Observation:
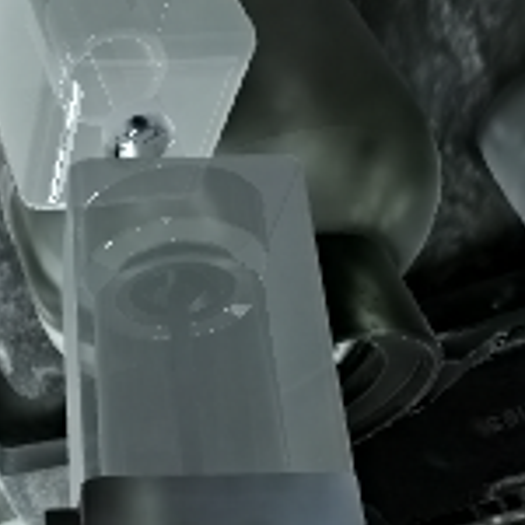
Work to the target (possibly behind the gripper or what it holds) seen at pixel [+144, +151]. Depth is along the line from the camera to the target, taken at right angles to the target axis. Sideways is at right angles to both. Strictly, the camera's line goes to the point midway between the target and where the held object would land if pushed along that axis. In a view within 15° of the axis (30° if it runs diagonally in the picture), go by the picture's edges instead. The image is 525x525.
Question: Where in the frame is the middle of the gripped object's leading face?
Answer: (169, 225)
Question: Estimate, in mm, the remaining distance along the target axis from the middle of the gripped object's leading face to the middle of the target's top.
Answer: 15.8 mm
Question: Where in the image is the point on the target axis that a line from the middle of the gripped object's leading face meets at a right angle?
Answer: (166, 202)
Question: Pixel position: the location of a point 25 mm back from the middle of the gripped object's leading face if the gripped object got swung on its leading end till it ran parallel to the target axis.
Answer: (207, 313)
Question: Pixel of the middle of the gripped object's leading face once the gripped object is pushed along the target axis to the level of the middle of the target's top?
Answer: (148, 175)
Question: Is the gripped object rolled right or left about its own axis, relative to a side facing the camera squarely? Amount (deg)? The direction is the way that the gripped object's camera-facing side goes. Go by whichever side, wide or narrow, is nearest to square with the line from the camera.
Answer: 12° right
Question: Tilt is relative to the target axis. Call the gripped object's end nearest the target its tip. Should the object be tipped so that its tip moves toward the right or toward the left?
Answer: Its tip should move toward the left.
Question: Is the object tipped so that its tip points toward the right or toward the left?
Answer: Its tip points toward the right.
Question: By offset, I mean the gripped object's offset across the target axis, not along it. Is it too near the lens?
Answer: No
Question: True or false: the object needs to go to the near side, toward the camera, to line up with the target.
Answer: True
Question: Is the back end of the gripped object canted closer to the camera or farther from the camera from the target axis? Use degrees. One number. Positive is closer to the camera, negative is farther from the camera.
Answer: -1
